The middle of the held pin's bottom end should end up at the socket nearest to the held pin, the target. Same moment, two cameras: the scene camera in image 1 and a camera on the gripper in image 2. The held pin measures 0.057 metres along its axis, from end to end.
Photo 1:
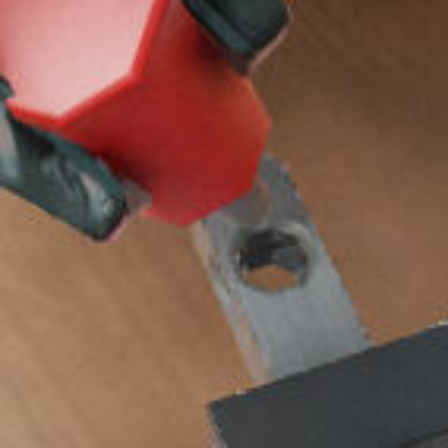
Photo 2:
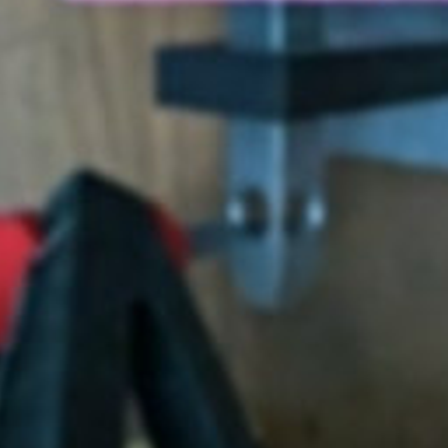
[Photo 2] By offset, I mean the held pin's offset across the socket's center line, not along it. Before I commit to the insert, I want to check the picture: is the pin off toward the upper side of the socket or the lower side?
It's off toward the lower side in the picture.

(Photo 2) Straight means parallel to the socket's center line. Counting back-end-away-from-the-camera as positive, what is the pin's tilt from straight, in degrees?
-20 degrees
